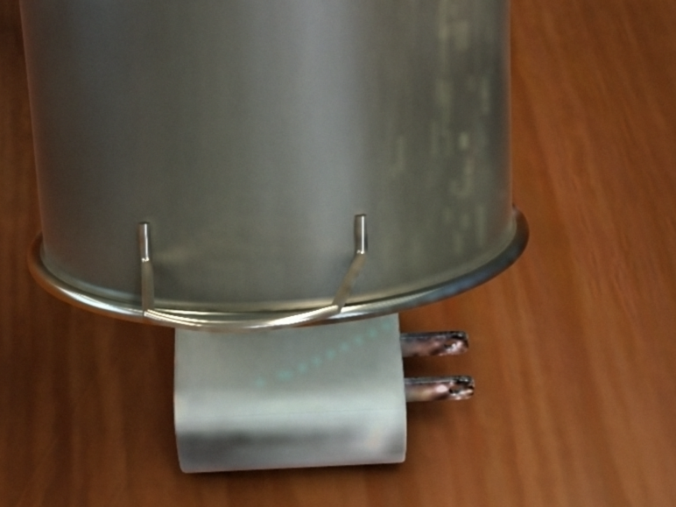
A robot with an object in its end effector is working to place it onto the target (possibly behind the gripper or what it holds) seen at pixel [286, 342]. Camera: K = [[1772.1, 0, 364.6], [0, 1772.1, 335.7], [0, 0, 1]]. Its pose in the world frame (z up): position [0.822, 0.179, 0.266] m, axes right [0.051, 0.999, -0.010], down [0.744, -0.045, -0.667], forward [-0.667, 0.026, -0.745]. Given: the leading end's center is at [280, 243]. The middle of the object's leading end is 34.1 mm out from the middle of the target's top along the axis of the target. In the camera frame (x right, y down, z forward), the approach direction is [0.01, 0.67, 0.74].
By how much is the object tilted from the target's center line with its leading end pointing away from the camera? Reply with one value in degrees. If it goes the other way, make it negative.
-27.7

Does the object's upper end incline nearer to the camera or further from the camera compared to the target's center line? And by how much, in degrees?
Further, 27.7°

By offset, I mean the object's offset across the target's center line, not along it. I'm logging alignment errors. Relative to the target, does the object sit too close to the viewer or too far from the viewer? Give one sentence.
It sits too close to the viewer.

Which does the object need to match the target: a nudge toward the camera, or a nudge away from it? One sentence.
It needs a nudge away from the camera.

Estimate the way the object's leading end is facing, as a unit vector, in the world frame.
[0.47, 0.01, -0.89]

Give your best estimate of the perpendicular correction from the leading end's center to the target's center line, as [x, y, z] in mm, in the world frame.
[-4.6, -0.1, 0.0]

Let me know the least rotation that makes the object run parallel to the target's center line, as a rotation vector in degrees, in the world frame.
[0, 28, 0]

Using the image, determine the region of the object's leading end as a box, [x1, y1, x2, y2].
[28, 175, 529, 332]

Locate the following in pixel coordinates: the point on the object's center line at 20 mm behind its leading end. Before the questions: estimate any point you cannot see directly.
[274, 142]

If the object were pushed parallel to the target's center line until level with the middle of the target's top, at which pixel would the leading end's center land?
[287, 359]

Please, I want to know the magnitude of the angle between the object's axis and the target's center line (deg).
27.7°
